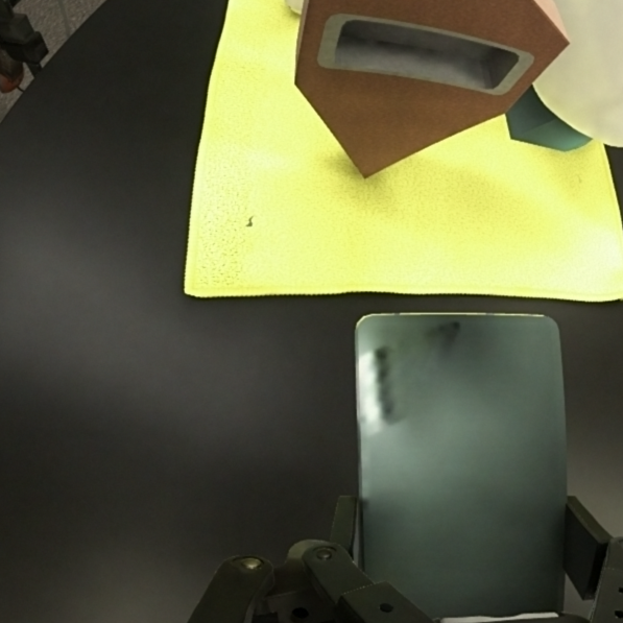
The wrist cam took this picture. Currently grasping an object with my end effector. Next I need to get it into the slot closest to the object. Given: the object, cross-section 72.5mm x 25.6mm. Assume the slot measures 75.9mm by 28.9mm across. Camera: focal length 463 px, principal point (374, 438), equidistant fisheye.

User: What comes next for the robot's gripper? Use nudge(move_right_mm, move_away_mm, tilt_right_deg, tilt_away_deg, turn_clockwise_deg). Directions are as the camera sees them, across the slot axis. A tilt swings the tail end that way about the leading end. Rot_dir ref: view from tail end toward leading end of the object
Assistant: nudge(0.1, -12.7, 0, 4, 14)

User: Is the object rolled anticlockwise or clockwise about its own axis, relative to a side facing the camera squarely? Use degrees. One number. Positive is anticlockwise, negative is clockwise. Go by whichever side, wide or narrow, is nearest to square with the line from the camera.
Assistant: -11
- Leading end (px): (455, 320)
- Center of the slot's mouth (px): (427, 55)
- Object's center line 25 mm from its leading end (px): (459, 388)
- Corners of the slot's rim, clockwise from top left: (344, 18), (523, 55), (493, 91), (331, 64)
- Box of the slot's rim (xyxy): [331, 18, 523, 91]
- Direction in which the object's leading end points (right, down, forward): [-0.03, -1.00, 0.02]
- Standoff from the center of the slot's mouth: 116.8 mm
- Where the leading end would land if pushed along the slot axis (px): (430, 73)
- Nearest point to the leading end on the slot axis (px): (455, 312)
